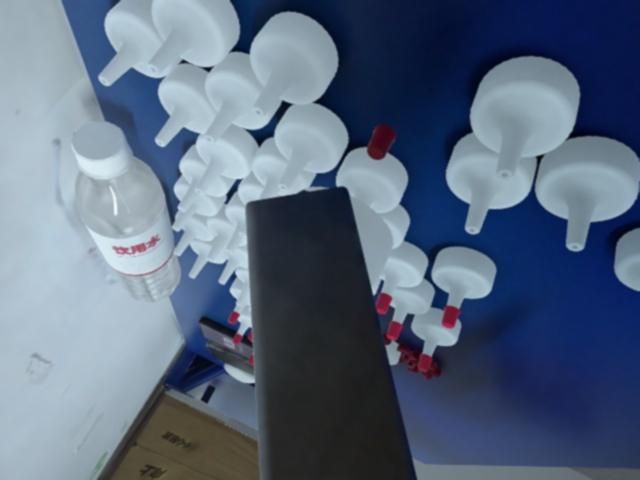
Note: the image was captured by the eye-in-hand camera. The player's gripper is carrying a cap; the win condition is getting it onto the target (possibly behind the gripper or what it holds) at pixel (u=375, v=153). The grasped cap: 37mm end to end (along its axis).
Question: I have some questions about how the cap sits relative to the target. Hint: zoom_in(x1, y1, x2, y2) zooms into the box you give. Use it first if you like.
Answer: zoom_in(200, 70, 430, 300)
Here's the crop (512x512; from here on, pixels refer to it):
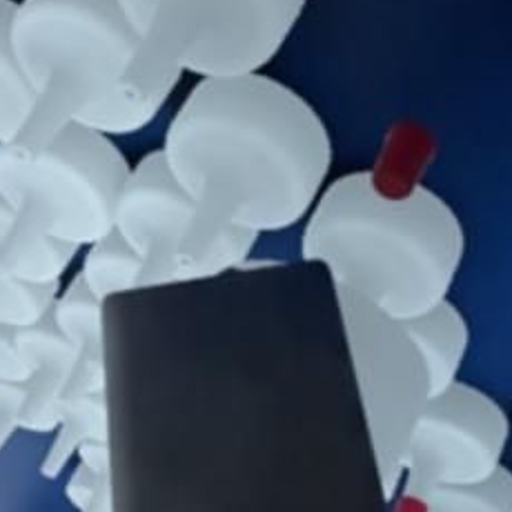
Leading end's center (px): [315, 344]
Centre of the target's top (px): [390, 186]
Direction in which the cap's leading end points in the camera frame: [0.44, -0.78, 0.45]
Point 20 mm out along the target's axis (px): [343, 284]
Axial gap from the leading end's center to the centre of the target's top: 33.5 mm
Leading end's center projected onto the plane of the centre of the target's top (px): [398, 171]
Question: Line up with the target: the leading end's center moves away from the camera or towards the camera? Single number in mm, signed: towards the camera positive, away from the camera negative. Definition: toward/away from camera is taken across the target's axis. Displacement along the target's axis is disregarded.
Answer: -4.0
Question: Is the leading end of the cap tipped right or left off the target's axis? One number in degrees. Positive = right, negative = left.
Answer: +3
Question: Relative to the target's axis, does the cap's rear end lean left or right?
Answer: Left
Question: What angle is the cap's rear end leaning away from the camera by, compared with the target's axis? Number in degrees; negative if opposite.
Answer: +1
